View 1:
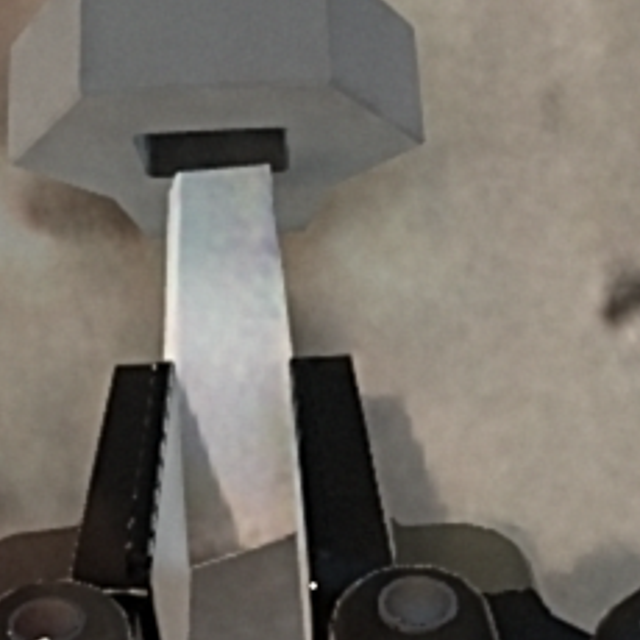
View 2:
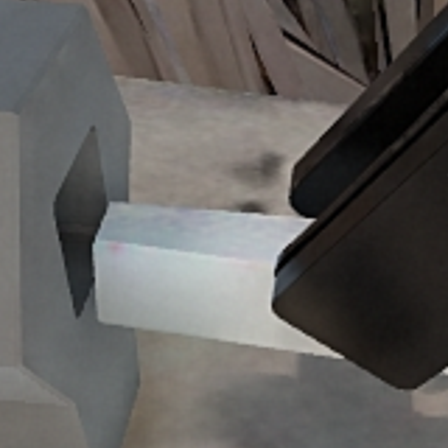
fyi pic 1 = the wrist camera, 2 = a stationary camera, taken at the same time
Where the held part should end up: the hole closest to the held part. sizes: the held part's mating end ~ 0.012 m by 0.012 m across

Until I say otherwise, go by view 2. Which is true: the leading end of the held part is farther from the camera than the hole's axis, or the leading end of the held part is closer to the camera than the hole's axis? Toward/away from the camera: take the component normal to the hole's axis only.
farther
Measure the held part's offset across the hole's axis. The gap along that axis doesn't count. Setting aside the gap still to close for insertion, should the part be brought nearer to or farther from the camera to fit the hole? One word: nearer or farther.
nearer
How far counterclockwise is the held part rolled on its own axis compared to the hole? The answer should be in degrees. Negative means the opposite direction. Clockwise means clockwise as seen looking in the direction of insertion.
-10
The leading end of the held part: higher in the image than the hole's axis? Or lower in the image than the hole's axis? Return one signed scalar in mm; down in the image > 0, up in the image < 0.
4
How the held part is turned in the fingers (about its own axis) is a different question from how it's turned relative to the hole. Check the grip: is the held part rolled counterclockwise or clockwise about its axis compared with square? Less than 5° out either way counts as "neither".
clockwise
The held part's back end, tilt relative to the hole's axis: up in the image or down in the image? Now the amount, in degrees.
down, 1°
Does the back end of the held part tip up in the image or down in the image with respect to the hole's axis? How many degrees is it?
down, 1°
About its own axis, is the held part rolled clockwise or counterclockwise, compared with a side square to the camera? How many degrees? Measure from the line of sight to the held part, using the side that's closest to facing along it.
counterclockwise, 30°
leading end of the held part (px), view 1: (217, 176)
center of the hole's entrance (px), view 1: (214, 154)
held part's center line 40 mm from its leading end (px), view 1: (235, 520)
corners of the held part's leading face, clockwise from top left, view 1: (177, 163), (272, 162), (253, 187), (167, 188)
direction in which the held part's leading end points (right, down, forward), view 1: [-0.06, -0.98, 0.17]
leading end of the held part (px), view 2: (99, 261)
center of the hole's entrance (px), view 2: (85, 222)
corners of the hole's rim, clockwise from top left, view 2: (94, 120), (112, 236), (76, 324), (51, 203)
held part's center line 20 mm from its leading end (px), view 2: (261, 278)
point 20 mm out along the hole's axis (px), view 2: (254, 236)
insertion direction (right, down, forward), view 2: [-1.00, -0.09, 0.03]
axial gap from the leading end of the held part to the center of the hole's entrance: 1 mm
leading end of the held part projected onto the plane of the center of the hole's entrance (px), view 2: (92, 260)
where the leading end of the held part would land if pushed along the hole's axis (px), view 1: (217, 168)
